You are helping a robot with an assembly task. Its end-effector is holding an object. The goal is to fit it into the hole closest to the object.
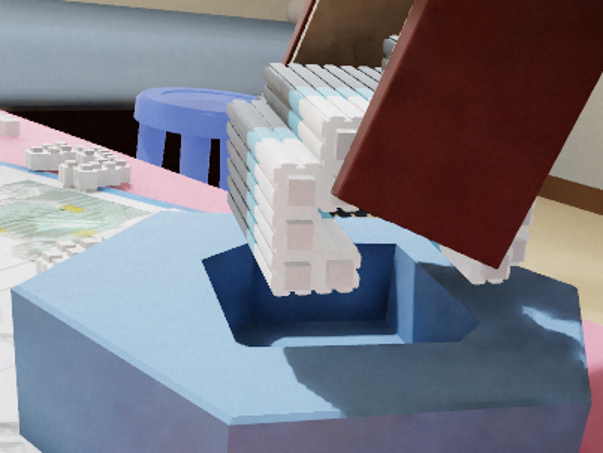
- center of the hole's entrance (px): (333, 285)
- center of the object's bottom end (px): (366, 231)
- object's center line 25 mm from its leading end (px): (379, 69)
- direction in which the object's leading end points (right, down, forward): [-0.10, 0.88, 0.47]
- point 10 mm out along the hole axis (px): (339, 229)
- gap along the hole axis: 12.1 mm
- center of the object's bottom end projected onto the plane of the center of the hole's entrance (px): (357, 301)
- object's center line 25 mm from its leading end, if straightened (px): (386, 68)

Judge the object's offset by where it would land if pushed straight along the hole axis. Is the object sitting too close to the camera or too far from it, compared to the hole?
Too close

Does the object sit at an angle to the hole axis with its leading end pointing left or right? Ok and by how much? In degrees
right, 2°

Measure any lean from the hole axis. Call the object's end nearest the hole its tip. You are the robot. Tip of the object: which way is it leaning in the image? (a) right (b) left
a

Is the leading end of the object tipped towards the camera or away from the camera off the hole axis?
away

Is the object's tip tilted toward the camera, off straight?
No.

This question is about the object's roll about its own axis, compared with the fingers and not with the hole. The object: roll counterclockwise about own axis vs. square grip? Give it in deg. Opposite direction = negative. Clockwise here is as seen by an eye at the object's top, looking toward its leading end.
1

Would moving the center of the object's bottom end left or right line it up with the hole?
left

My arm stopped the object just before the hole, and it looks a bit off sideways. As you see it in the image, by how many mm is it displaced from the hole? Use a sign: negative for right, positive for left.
-4.5 mm

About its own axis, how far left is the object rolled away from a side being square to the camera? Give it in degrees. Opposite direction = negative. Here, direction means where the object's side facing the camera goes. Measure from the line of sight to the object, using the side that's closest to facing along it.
-20
